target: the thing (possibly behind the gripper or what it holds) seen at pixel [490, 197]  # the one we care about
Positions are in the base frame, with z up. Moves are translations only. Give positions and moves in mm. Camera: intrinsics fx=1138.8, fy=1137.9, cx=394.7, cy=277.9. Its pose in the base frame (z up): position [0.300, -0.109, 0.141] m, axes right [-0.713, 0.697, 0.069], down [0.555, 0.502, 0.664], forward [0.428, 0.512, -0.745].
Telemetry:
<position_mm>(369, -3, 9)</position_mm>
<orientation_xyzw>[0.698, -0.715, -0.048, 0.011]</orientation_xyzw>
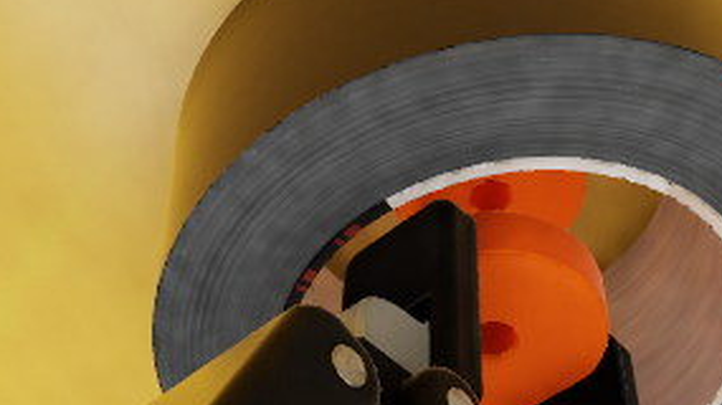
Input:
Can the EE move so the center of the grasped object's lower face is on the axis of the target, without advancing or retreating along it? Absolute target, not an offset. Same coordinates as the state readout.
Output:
(370, 5, 9)
